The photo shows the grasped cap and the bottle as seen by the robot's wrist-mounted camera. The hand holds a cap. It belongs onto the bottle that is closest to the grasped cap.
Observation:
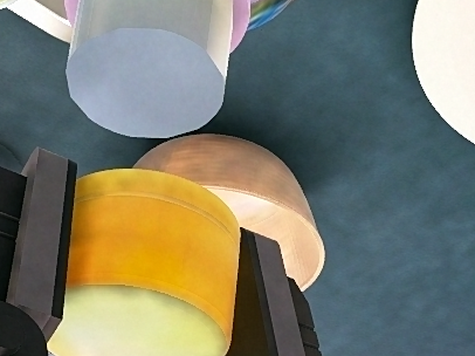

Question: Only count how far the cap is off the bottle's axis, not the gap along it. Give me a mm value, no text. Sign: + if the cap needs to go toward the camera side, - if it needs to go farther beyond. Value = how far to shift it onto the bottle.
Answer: 15

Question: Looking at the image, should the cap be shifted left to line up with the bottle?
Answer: Yes
